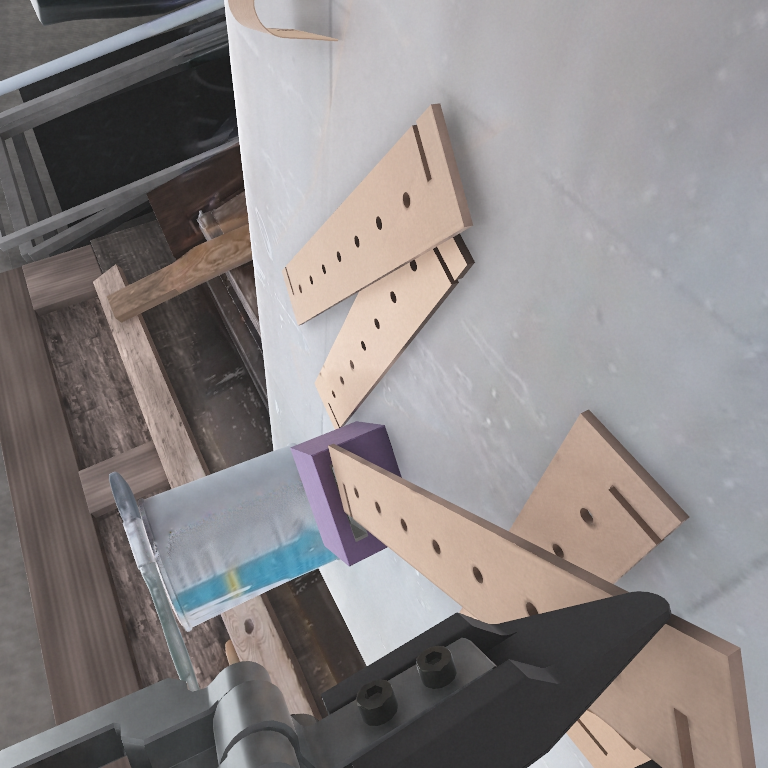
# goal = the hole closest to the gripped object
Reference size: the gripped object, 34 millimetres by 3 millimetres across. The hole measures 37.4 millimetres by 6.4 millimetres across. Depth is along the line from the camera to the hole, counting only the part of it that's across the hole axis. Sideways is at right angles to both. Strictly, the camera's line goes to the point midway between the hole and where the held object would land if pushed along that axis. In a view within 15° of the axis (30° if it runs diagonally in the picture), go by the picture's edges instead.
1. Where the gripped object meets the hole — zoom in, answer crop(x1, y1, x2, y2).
crop(280, 370, 480, 570)
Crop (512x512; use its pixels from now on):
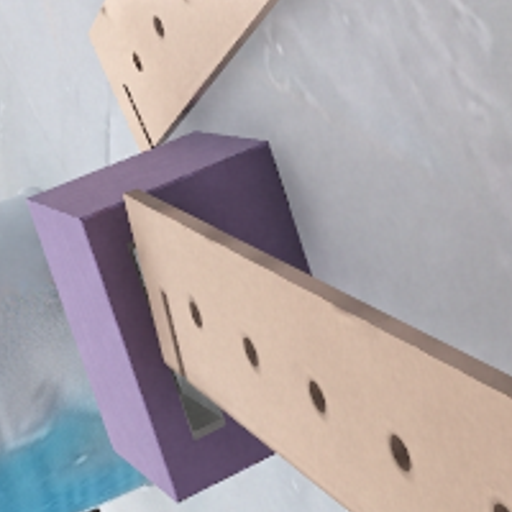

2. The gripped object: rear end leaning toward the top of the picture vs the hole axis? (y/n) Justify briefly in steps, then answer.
Leading end at (151,276)
50 mm back along its center line: (256,345)
If it were straight, that would be at (254,321)
The difference has a component of 21.0 px toward the bottom of the picture
At about 6.52 px/mm, that's 21.0 / 6.52 = 3.2 mm
Its rear end leans asin(3.2 / 50) = 4° that way, so its leading end points toward the top of the picture
Final answer: no

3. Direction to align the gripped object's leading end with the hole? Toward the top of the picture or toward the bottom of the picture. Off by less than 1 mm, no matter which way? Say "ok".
down

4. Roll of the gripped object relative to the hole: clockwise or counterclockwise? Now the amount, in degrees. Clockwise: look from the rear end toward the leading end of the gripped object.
4 degrees clockwise

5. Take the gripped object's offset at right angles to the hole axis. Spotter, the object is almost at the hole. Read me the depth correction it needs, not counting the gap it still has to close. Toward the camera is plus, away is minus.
-10.4 mm

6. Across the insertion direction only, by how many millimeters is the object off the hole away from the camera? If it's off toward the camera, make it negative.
-10.4 mm

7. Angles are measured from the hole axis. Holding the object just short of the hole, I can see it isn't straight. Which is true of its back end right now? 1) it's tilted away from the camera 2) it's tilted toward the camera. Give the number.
1

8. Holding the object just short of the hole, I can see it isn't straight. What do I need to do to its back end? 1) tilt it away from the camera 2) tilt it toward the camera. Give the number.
2

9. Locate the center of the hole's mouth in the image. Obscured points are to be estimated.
(177,335)

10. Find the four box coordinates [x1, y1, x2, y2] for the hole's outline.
[130, 237, 222, 432]

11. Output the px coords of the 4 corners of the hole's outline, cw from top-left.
(130,250), (161,237), (222,417), (192,432)

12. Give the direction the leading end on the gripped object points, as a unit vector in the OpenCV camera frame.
[-0.40, -0.06, 0.91]

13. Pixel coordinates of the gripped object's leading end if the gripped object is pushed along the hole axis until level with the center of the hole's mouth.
(148,275)

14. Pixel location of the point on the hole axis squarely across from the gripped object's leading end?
(179,336)
